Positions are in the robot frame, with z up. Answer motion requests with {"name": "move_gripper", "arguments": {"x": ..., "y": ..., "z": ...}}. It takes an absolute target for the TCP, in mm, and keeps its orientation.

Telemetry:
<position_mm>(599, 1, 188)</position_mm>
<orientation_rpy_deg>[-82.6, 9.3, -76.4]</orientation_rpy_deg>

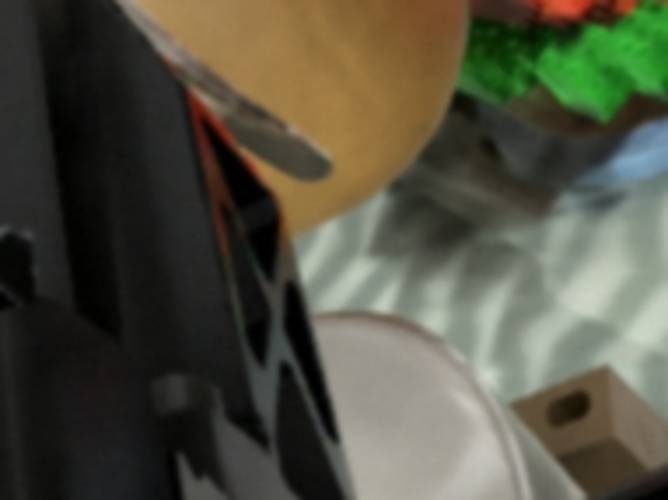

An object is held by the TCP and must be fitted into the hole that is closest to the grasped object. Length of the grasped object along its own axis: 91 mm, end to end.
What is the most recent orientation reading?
[-82.6, 9.3, -76.4]
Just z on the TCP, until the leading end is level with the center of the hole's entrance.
{"name": "move_gripper", "arguments": {"x": 599, "y": 1, "z": 123}}
